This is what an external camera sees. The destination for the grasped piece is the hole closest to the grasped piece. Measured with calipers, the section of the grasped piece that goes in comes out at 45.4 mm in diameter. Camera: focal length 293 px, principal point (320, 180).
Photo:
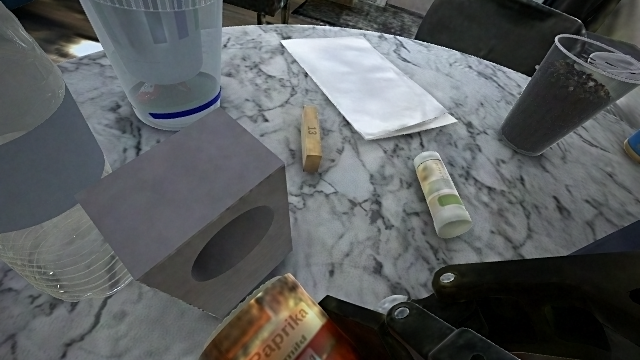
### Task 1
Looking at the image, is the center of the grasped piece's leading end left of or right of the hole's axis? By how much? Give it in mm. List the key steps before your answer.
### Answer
Leading end at (244, 309), hole at (237, 243)
Gap along the axis ≈ 25.8 mm
Pushed straight in, it lands at (205, 264)
Its miss has a component of 36.9 px left
Scale that way ≈ 2.4 px/mm
Offset = 36.9 / 2.4 = 15.4 mm
Final answer: left, 15.4 mm

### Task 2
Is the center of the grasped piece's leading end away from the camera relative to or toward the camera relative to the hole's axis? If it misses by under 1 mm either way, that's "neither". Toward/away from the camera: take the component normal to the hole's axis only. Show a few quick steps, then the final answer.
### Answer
Leading end at (244, 309), hole at (237, 243)
Gap along the axis ≈ 25.8 mm
Pushed straight in, it lands at (205, 264)
Its miss has a component of 4.8 px toward the camera
Scale that way ≈ 0.84 px/mm
Offset = 4.8 / 0.84 = 5.7 mm
Final answer: toward

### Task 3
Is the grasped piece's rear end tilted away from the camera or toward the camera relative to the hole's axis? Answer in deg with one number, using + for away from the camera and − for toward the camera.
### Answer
3

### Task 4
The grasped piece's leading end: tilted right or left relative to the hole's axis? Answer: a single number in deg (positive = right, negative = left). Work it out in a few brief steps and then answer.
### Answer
Leading end at (244, 309)
20 mm back along its center line: (277, 349)
If it were straight, that would be at (277, 348)
The difference has a component of 0.9 px left
At about 2.92 px/mm, that's 0.9 / 2.92 = 0.3 mm
Its rear end leans asin(0.3 / 20) = 1° that way, so its leading end points right
Final answer: 1

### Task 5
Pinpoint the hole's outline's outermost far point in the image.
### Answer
(246, 256)

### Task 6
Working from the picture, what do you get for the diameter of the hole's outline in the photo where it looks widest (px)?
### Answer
106 px

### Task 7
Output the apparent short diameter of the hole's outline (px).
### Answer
37 px

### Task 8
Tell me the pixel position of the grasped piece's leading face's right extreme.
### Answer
(280, 273)

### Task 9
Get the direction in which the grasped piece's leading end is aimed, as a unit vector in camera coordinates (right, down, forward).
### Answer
[-0.71, -0.65, 0.28]

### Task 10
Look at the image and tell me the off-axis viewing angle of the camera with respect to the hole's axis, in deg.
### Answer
68°

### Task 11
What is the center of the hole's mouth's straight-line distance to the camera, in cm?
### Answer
14.6 cm
